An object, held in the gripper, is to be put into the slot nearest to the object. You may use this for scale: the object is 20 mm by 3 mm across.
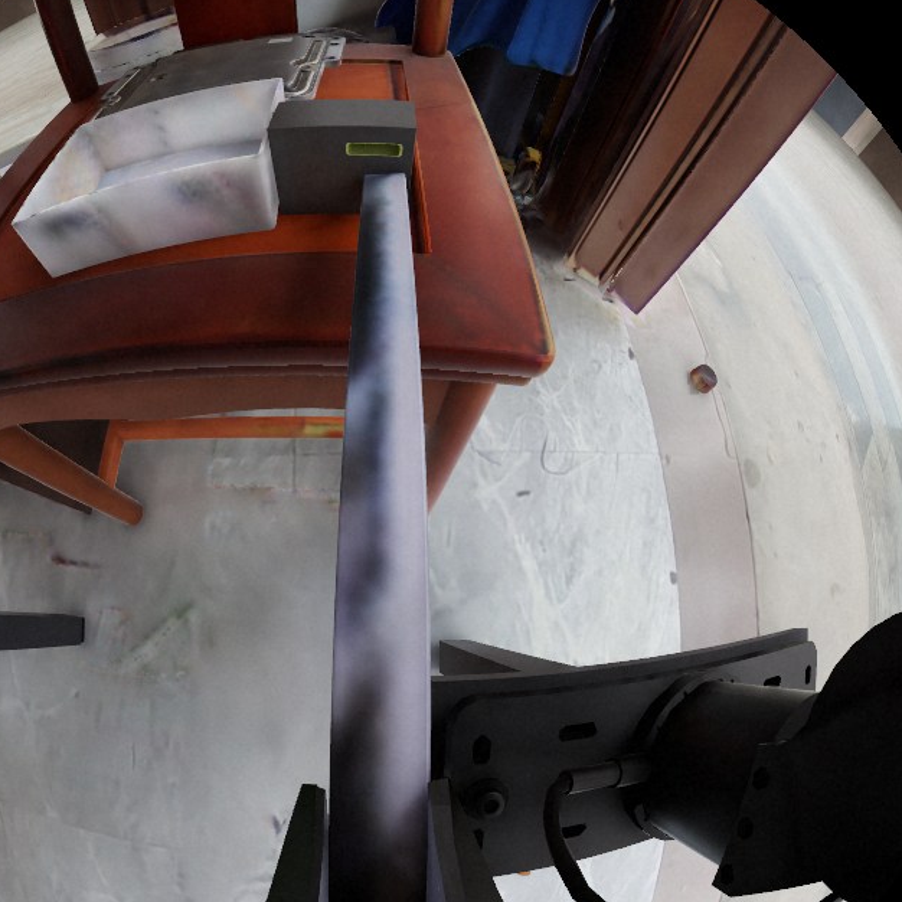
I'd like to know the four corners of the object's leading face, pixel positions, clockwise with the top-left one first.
(363, 175), (405, 173), (405, 178), (364, 180)
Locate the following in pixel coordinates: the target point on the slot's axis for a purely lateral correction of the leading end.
(374, 150)
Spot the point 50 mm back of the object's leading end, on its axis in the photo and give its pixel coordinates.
(384, 221)
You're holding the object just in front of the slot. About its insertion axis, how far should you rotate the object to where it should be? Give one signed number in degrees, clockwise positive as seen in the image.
+6°
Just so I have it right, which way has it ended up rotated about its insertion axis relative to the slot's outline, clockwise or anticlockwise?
Anticlockwise
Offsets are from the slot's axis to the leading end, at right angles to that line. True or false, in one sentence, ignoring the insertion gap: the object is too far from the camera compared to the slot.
True, it is too far from the camera.
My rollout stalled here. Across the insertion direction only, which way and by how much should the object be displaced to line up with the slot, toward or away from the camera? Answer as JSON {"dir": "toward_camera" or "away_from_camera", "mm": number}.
{"dir": "toward_camera", "mm": 15.9}
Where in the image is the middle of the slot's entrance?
(374, 149)
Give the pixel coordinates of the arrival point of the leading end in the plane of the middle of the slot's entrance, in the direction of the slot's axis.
(384, 175)
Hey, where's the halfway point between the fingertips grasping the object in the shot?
(377, 812)
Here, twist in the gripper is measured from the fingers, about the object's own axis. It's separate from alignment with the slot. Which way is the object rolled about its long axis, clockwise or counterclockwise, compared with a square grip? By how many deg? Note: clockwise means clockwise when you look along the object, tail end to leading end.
Counterclockwise, 8°
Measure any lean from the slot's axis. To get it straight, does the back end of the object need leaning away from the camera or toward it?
Away from the camera
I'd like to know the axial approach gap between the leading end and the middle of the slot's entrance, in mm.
1.3 mm
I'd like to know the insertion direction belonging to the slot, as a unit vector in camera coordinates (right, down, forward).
[0.02, -0.98, 0.21]
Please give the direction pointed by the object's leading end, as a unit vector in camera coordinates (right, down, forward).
[0.02, -0.92, 0.40]
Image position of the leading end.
(384, 176)
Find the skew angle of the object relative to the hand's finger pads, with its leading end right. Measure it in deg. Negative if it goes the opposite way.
0
